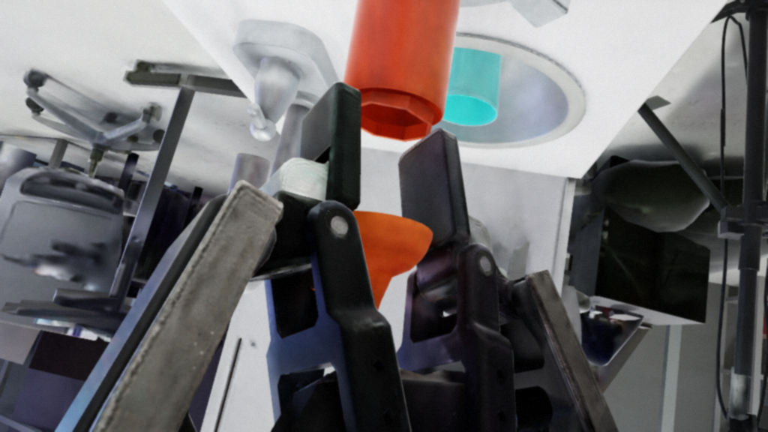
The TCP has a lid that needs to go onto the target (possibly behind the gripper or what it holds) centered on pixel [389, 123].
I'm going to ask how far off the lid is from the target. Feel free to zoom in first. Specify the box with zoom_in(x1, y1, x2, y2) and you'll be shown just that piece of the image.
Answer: zoom_in(200, 0, 550, 350)
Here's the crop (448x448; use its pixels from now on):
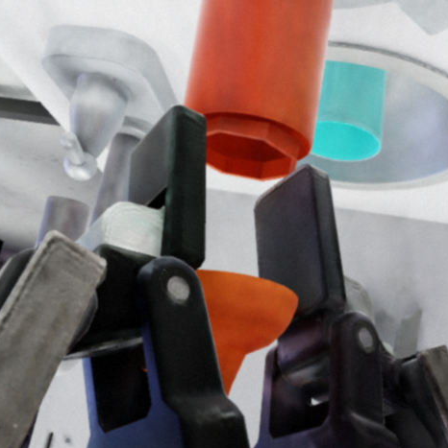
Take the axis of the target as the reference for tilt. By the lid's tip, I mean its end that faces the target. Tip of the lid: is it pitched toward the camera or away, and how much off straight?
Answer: Away, 6°
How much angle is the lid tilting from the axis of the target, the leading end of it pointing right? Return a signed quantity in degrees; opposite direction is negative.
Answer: -5
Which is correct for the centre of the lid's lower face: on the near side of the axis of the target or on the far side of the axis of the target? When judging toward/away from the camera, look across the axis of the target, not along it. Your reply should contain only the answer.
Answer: Near side
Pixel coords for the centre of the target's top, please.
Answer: [241, 157]
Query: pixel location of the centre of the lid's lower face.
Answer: [218, 292]
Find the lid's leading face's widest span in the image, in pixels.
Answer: 160 px
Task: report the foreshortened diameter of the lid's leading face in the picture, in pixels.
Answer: 45 px
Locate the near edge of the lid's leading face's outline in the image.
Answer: [223, 267]
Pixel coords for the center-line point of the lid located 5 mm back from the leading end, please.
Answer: [215, 314]
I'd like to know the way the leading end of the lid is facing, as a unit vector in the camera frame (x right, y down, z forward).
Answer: [0.11, -0.95, 0.31]
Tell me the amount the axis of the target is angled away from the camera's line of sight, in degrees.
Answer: 68°
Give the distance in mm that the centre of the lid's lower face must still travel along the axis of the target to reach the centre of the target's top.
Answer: 37 mm
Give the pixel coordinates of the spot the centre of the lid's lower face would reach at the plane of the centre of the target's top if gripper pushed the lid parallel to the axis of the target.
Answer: [252, 138]
